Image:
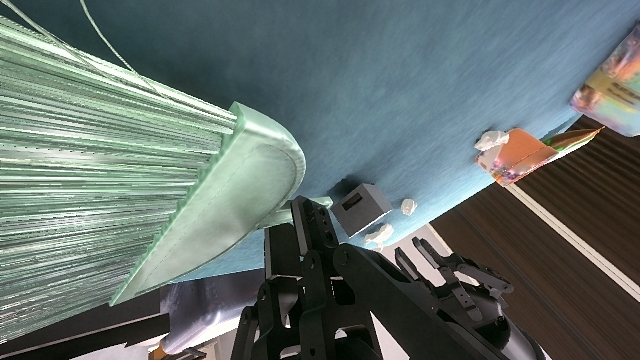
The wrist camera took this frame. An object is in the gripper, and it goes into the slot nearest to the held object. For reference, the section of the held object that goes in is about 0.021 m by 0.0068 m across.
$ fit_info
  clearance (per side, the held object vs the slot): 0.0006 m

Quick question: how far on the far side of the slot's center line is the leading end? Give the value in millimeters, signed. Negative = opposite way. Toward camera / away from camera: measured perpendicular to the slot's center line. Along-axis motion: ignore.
15.0

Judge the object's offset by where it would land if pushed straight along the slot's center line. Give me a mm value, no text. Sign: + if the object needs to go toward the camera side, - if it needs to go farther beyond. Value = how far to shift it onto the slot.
15.0

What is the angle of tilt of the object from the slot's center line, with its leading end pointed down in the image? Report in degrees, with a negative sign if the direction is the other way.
-1

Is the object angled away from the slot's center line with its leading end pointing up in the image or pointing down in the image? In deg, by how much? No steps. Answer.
up, 1°

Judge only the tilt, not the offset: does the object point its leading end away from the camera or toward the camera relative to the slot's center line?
toward

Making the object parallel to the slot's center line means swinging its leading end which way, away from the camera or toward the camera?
away
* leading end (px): (327, 204)
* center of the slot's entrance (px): (351, 201)
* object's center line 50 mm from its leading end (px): (292, 211)
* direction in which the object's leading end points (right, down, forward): [0.51, 0.02, 0.86]
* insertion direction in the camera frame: [0.47, 0.05, 0.88]

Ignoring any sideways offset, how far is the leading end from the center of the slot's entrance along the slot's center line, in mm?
Unclear at this size: roughly 18 to 39 mm. A closer look would help.
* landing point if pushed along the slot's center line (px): (338, 203)
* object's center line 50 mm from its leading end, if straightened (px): (295, 208)
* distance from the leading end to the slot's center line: 15.0 mm
